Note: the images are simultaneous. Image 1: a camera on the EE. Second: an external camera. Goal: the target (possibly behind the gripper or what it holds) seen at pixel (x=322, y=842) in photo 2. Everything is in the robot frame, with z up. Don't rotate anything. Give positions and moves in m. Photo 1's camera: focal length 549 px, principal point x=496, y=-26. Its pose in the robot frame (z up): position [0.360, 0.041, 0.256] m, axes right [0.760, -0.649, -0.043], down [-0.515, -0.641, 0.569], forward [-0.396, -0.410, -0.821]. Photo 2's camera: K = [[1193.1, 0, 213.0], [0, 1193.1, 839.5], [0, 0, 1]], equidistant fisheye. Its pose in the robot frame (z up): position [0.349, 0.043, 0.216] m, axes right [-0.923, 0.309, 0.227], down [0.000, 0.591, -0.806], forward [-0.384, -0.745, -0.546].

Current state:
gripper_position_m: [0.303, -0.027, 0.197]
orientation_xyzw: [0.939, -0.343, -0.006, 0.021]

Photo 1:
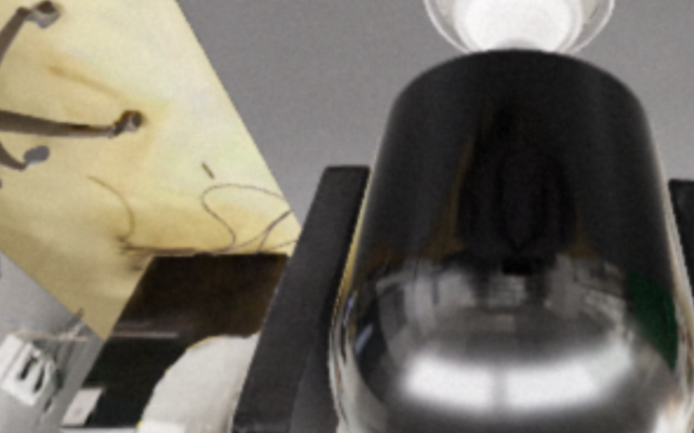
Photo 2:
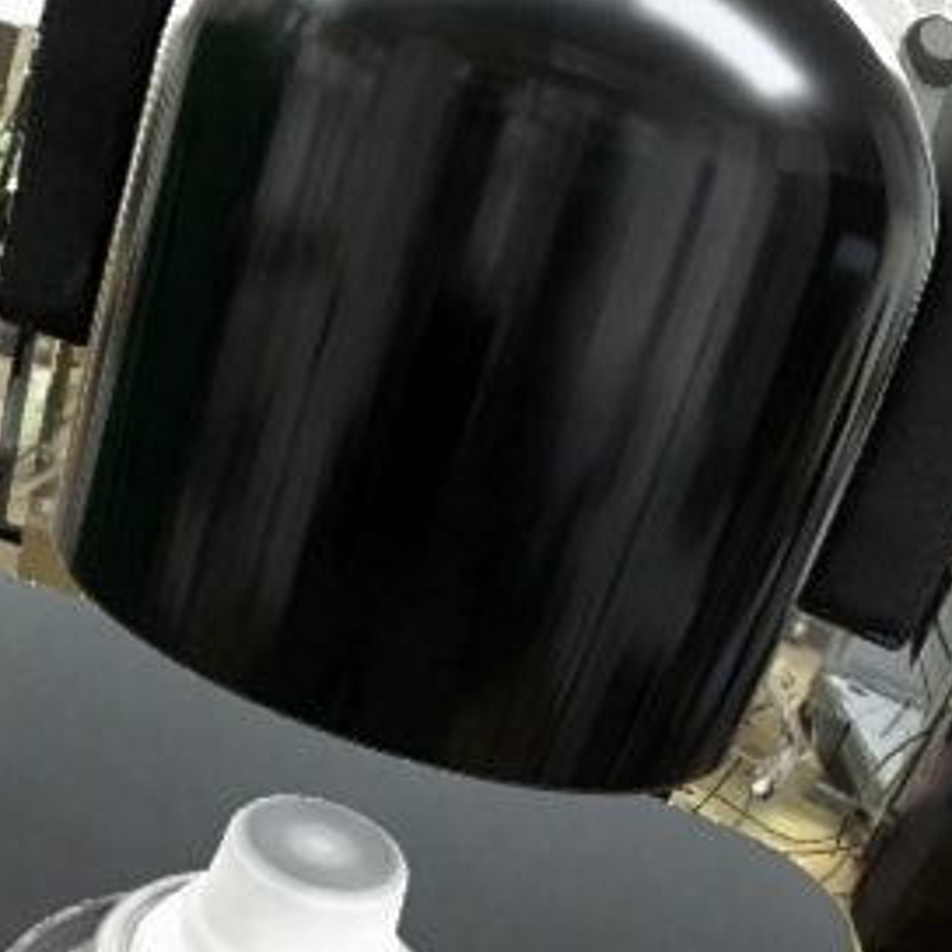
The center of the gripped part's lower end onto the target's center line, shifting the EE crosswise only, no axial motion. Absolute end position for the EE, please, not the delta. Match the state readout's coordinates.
[0.305, -0.025, 0.197]
